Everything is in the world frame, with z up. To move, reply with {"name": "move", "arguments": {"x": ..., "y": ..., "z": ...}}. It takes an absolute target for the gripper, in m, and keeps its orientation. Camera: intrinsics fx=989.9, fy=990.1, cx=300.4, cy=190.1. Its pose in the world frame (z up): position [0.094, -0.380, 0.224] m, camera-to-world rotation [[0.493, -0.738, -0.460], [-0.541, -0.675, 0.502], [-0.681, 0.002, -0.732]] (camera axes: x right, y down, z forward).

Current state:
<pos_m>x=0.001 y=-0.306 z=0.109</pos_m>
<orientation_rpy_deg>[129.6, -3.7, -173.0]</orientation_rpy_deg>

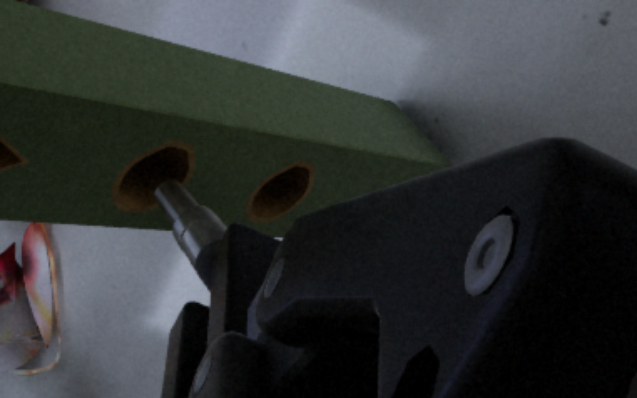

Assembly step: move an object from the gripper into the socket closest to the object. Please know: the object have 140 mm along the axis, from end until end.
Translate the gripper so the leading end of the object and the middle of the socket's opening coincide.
{"name": "move", "arguments": {"x": -0.001, "y": -0.300, "z": 0.108}}
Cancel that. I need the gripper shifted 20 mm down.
{"name": "move", "arguments": {"x": 0.001, "y": -0.306, "z": 0.089}}
